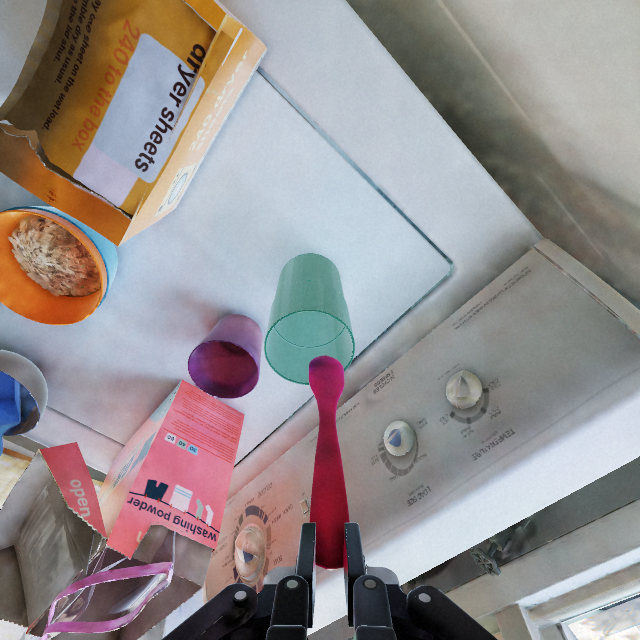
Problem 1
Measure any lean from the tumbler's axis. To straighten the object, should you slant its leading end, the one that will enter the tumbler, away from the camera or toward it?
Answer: toward
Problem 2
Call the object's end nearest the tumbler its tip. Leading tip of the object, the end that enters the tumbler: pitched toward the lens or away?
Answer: Away
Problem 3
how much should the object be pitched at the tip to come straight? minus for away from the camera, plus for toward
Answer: +2°
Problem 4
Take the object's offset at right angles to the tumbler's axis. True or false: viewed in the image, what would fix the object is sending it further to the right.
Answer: False
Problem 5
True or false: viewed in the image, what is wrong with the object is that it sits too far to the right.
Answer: True
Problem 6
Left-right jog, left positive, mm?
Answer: 13.7 mm
